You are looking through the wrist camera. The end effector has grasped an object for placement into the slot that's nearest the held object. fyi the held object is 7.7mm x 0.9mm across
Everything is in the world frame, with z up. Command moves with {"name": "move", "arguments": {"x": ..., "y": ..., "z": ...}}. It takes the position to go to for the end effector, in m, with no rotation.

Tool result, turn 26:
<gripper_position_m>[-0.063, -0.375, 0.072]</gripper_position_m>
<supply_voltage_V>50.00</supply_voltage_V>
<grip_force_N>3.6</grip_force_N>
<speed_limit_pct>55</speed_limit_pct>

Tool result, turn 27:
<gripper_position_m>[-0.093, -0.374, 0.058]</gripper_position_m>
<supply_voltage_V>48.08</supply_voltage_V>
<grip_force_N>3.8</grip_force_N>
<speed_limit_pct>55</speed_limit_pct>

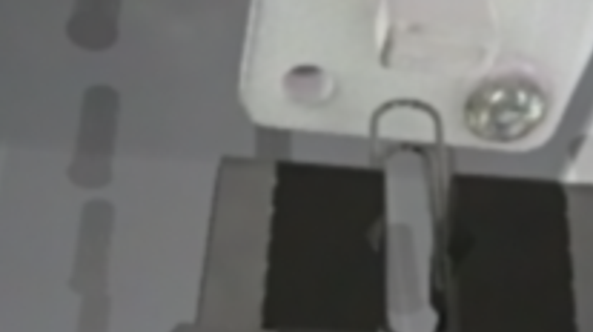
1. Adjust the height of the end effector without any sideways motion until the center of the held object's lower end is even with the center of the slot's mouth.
{"name": "move", "arguments": {"x": -0.093, "y": -0.374, "z": 0.055}}
